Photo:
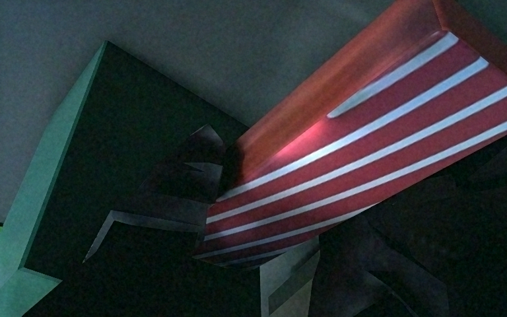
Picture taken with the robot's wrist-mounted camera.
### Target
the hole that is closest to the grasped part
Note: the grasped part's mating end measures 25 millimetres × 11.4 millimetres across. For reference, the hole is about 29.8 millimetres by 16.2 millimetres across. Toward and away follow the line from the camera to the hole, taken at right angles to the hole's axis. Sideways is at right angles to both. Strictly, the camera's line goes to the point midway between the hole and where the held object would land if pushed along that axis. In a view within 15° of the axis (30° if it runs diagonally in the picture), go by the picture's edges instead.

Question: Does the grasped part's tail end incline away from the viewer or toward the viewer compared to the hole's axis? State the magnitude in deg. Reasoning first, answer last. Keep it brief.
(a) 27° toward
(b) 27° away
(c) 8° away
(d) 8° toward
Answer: Leading end at (204, 240)
50 mm back along its center line: (353, 138)
If it were straight, that would be at (361, 120)
The difference has a component of 14.4 px toward the viewer
At about 1.98 px/mm, that's 14.4 / 1.98 = 7.3 mm
Its tail end leans asin(7.3 / 50) = 8° that way, so its leading end points away from the viewer
So: d

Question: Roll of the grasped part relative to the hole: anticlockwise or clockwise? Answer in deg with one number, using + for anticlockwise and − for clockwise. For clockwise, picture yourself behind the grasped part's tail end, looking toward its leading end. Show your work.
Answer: Across its leading end, its midline runs from (158, 225) to (246, 254)
Matched to the hole, that would run from (159, 222) to (245, 256)
So it's rolled about 3° anticlockwise
So: 3

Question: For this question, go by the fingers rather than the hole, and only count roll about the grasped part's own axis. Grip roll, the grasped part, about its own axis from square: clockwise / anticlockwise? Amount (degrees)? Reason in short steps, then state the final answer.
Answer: Across its leading end, its midline runs from (158, 225) to (246, 254)
Square in the fingers, that would run from (160, 218) to (245, 260)
So it's rolled about 8° anticlockwise
So: anticlockwise, 8°

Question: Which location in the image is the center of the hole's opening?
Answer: (192, 236)

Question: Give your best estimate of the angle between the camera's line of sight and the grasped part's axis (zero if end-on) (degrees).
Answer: 38°

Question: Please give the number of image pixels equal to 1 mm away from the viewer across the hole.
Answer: 2.9

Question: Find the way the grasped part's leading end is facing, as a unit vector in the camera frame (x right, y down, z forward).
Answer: [-0.59, 0.47, 0.66]

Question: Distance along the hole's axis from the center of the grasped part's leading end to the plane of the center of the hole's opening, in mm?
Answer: 2.8 mm

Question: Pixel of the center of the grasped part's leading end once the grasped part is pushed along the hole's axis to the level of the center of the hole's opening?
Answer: (198, 245)

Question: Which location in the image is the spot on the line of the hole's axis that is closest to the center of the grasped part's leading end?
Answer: (199, 231)
